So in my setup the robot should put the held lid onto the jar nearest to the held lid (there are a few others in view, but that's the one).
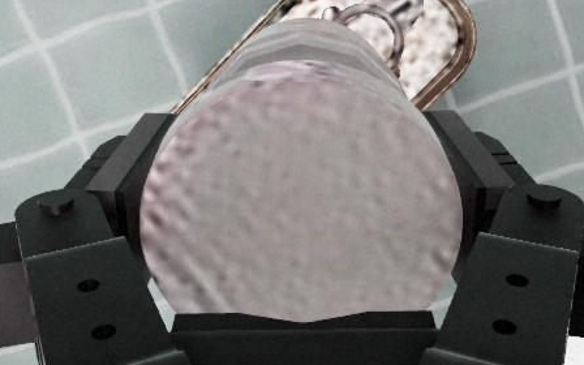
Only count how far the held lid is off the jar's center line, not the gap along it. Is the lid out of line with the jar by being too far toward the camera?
No

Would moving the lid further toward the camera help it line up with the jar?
Yes

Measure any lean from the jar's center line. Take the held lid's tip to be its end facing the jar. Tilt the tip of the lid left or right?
Right

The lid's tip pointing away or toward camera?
toward
